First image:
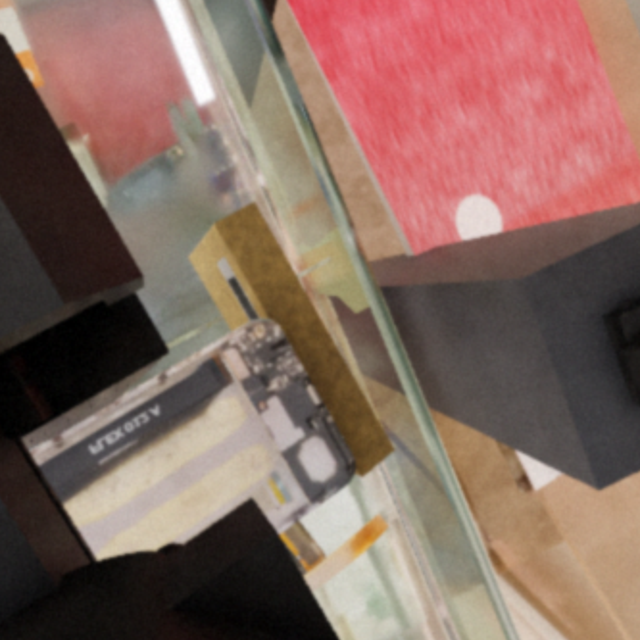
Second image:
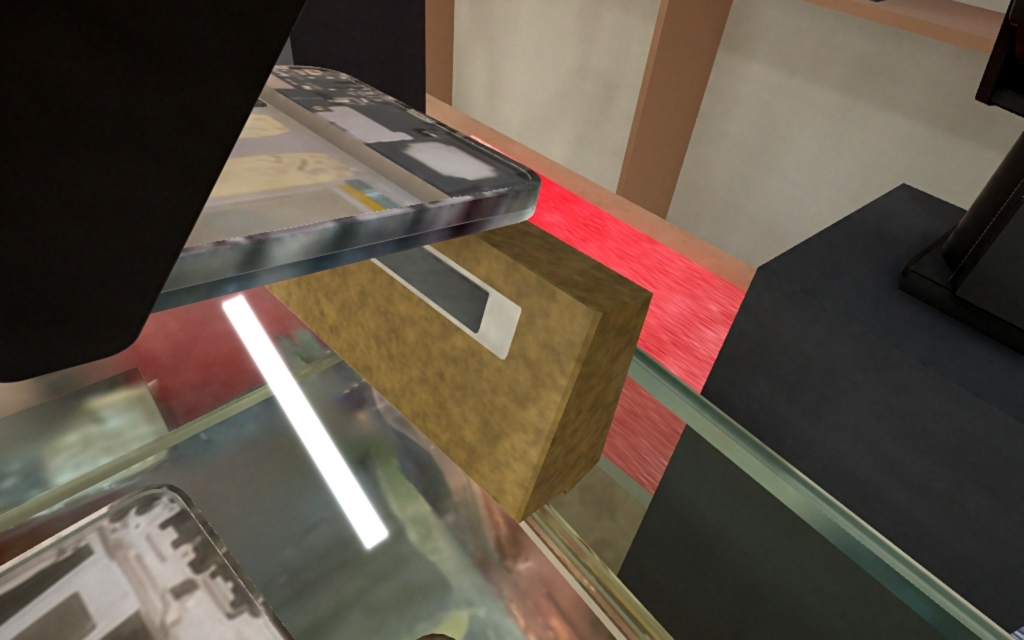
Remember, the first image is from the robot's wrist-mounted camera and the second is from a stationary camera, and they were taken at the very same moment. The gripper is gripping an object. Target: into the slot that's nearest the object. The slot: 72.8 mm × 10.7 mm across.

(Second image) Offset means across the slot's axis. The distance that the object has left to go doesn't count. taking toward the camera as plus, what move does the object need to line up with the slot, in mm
-27.1 mm

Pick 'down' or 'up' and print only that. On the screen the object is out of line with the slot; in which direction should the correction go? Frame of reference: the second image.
down

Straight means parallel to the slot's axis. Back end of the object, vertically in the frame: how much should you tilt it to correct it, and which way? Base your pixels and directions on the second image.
4°, up

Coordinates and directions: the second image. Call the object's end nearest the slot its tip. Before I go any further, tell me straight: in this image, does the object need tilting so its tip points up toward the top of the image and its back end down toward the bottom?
No

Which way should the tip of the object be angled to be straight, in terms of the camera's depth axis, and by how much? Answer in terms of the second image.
Away from the camera, 3°
